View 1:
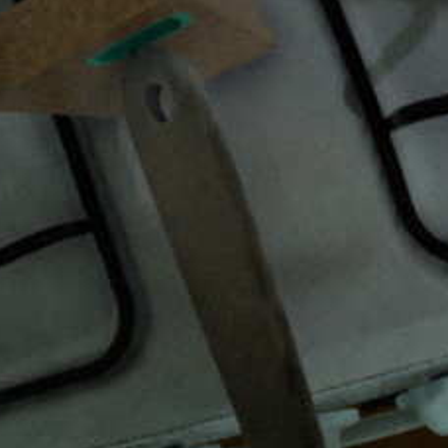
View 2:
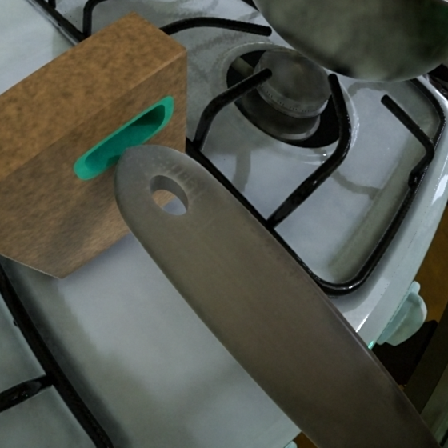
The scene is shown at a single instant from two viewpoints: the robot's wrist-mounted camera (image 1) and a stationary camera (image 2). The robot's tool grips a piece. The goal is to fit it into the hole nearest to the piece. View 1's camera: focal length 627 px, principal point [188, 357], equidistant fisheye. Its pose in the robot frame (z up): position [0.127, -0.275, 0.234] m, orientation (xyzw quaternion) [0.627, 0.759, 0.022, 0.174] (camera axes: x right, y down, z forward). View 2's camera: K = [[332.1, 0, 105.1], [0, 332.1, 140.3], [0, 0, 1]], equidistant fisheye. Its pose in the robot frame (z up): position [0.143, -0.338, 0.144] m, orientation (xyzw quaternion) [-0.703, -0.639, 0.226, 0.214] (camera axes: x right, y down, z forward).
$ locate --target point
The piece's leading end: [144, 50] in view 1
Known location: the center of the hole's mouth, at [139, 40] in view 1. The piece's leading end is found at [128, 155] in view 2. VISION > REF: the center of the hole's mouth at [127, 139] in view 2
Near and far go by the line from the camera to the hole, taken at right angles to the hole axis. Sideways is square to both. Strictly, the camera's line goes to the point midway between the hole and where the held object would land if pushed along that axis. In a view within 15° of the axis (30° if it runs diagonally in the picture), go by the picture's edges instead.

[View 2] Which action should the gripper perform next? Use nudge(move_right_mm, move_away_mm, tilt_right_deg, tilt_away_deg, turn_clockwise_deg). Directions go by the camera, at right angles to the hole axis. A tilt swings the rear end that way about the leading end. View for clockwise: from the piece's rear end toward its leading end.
nudge(2.5, -4.4, 0, 1, 0)
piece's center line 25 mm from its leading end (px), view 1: [175, 133]
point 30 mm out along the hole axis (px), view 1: [178, 144]
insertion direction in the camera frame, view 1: [-0.34, -0.93, -0.16]
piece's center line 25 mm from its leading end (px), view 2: [192, 228]
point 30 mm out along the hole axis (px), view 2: [210, 231]
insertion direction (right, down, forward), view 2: [-0.56, -0.65, 0.51]
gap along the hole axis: 1.3 mm
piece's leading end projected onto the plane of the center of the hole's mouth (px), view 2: [125, 152]
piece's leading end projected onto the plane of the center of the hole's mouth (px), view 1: [143, 45]

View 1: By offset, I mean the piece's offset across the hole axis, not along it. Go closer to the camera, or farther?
Closer.

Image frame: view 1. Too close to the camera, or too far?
Too far.
